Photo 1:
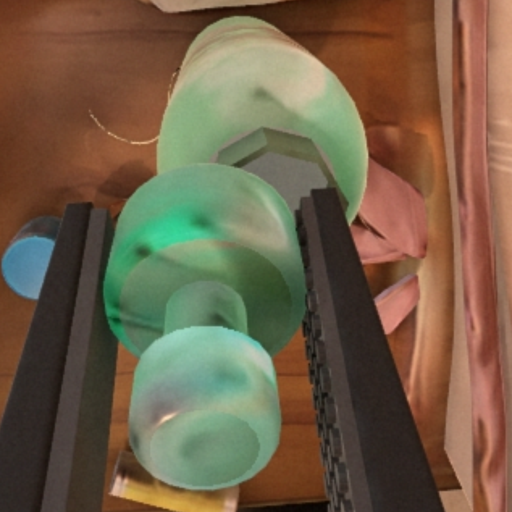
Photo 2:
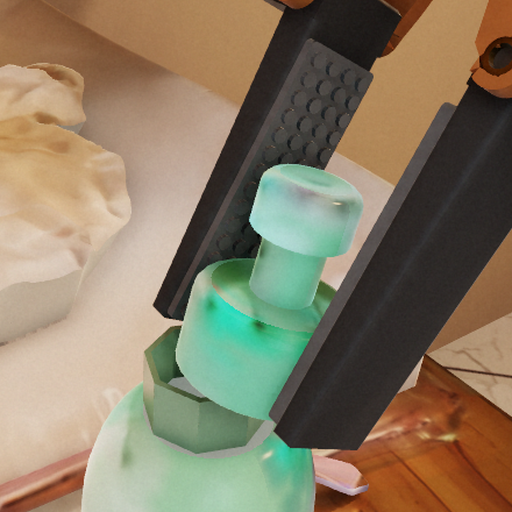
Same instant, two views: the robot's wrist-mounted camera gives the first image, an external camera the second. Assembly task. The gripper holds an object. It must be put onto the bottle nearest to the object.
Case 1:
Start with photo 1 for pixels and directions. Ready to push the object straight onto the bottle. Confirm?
No. Tilt the object's back end 12.8 deg nearer to the camera, pivoting on its leading end. Move the object 14 mm to the right and 1 mm nearer to the camera. Then slide it straight on.
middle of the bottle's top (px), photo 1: (276, 213)
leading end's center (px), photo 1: (206, 240)
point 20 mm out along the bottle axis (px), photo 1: (288, 259)
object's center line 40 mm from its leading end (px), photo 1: (204, 434)
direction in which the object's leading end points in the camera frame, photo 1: [-0.02, -0.40, 0.92]
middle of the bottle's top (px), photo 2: (208, 359)
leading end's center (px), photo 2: (255, 371)
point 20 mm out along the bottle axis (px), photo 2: (213, 282)
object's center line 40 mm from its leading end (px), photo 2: (312, 190)
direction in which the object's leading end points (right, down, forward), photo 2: [-0.25, 0.89, 0.39]
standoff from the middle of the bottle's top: 6 mm
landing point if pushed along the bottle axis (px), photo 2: (253, 393)
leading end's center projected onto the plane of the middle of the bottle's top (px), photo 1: (206, 228)

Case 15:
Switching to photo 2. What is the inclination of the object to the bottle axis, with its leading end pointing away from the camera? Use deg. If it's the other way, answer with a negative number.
-7.6

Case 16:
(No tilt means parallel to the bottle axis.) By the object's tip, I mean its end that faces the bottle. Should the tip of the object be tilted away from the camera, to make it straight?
Yes
